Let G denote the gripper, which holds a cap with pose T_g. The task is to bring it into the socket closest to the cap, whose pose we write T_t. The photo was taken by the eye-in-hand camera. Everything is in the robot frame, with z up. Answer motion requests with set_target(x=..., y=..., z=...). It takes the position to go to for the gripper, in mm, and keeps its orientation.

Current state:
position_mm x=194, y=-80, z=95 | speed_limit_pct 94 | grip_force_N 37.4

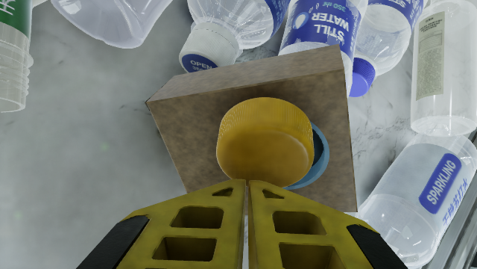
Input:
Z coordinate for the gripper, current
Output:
95 mm
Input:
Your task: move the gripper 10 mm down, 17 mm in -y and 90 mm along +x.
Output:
set_target(x=284, y=-97, z=85)
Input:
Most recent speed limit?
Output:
94%
